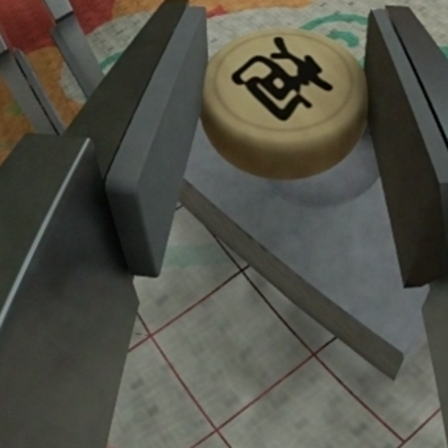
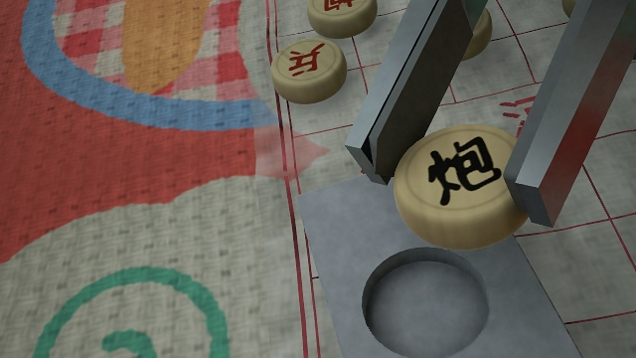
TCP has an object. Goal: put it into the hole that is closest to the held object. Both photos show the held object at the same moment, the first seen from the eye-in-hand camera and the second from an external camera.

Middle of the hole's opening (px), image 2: (424, 299)
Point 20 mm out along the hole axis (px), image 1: (315, 92)
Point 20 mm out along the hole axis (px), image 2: (419, 253)
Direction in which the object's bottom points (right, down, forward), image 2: [0.29, 0.68, 0.67]

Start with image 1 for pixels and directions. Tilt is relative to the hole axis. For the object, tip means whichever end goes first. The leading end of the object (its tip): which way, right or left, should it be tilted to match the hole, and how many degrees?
Right, 8°

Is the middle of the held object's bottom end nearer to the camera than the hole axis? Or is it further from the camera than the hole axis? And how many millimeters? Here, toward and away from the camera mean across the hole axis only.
Nearer, 12 mm

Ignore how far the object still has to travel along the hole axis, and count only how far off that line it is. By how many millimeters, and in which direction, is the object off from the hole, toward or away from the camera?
12 mm toward the camera
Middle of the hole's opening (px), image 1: (322, 151)
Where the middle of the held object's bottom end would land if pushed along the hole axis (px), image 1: (299, 198)
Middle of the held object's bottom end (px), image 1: (283, 121)
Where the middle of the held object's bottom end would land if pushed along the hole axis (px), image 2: (468, 268)
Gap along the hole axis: 26 mm

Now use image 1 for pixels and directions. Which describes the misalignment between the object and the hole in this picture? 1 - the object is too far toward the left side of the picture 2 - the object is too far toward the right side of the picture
1

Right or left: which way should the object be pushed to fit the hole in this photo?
It should be pushed to the right.
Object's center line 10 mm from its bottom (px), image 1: (284, 81)
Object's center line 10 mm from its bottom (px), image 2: (460, 170)
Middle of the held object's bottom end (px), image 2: (467, 203)
